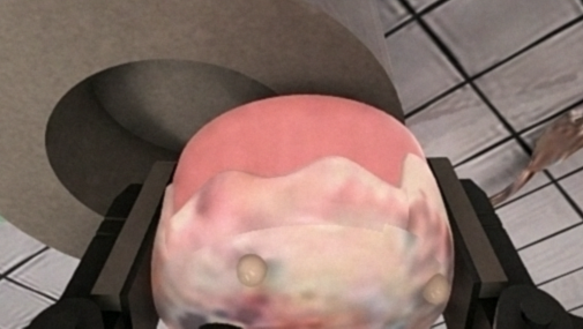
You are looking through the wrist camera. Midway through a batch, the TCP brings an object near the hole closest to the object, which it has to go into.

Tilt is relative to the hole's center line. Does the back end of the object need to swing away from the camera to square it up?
No
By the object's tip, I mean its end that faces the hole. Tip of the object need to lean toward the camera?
No
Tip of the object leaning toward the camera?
Yes
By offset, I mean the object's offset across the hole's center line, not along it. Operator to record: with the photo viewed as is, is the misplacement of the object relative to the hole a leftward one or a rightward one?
Rightward
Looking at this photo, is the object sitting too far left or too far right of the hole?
It's sitting too far right.
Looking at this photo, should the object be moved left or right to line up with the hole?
It should be moved left.
